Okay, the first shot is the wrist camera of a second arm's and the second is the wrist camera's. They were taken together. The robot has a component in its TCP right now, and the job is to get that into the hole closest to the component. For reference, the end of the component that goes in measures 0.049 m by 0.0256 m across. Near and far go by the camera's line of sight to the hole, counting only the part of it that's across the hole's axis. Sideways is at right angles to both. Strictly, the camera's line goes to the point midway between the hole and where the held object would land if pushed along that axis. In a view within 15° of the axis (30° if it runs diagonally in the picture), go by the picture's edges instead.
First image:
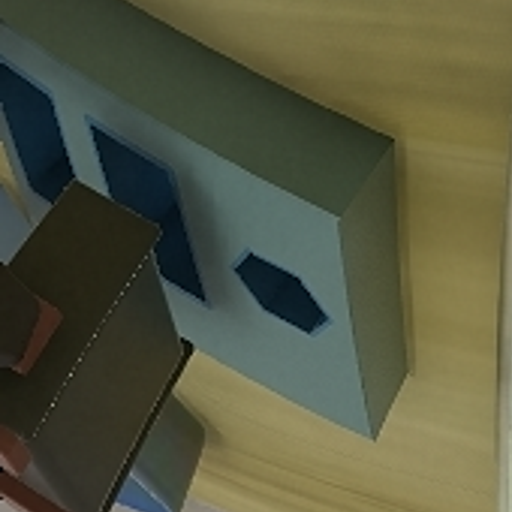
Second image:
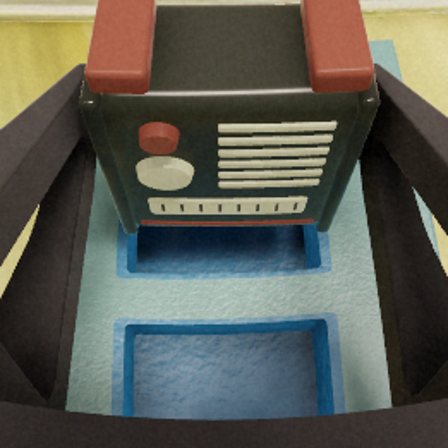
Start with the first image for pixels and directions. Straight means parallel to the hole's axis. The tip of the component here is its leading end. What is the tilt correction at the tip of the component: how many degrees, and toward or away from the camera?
3.1° toward the camera
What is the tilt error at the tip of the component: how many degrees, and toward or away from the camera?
3.1° away from the camera
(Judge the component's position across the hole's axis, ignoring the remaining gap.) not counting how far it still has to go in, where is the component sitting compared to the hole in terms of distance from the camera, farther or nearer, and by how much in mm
nearer, 2 mm
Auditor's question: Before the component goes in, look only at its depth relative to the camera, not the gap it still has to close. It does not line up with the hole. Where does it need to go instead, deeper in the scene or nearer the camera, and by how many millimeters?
Deeper in the scene, 2 mm
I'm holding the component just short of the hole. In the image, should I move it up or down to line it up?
up
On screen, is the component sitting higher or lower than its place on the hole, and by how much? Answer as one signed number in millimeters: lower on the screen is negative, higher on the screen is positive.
-5 mm
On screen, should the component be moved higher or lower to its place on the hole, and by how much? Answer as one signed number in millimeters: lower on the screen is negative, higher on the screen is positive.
+5 mm
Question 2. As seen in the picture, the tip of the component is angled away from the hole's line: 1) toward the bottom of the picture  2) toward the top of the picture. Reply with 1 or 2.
2
